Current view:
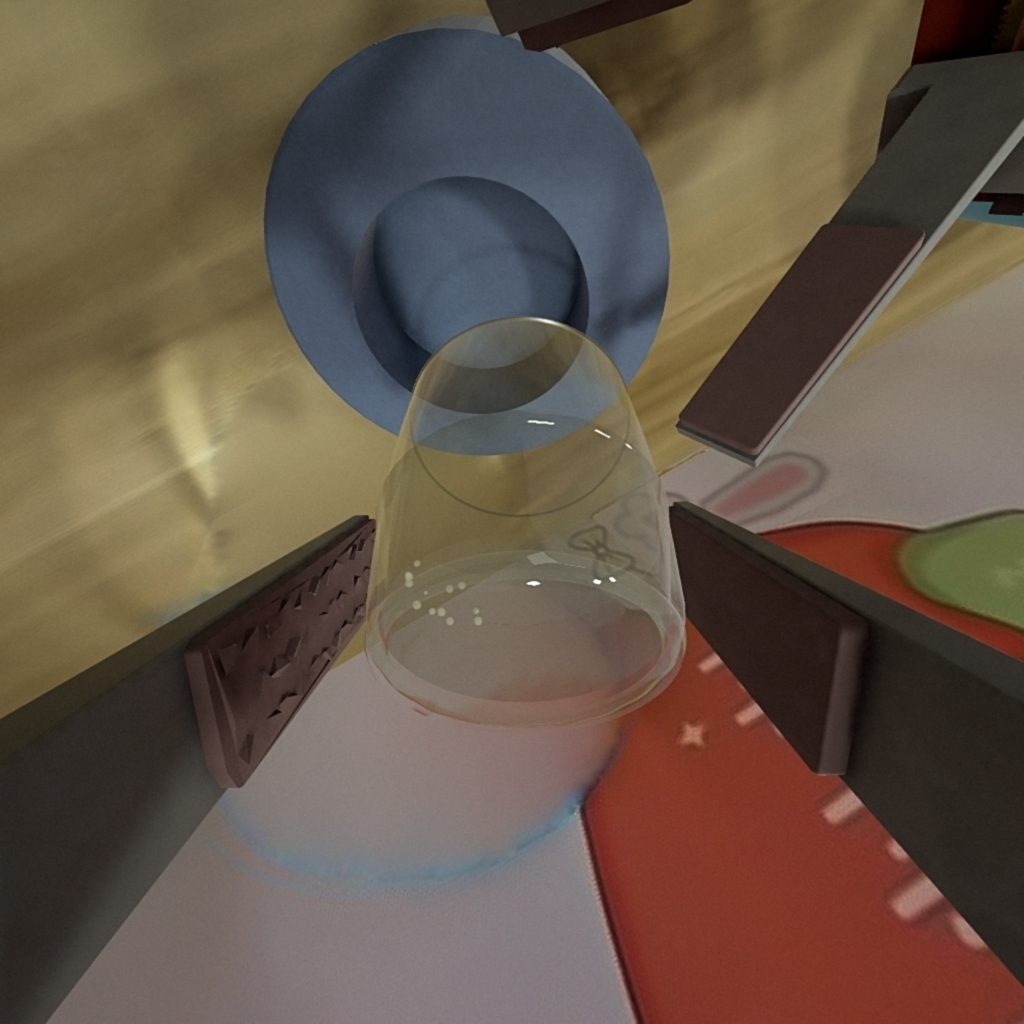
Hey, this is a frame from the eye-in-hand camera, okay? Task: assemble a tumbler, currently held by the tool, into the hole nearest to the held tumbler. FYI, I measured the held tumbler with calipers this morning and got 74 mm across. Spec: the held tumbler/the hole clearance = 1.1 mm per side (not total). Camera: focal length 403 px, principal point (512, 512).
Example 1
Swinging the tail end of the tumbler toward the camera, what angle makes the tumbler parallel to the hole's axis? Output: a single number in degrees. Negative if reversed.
-12.4
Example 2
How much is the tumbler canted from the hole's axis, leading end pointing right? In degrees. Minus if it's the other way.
1.0
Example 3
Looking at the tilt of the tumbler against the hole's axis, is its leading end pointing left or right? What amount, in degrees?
1.0° right
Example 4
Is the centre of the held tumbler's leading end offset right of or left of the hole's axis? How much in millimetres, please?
17.0 mm right
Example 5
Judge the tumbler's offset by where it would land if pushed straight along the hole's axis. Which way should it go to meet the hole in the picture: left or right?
Left
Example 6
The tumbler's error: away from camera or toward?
Away from the camera.
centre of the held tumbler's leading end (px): (519, 433)
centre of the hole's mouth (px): (472, 322)
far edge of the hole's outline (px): (474, 413)
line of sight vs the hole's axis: 28.1°
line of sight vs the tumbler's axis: 29.5°
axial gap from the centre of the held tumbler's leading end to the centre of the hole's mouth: 27.5 mm
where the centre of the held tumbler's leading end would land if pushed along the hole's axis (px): (518, 384)
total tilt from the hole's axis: 12.4°
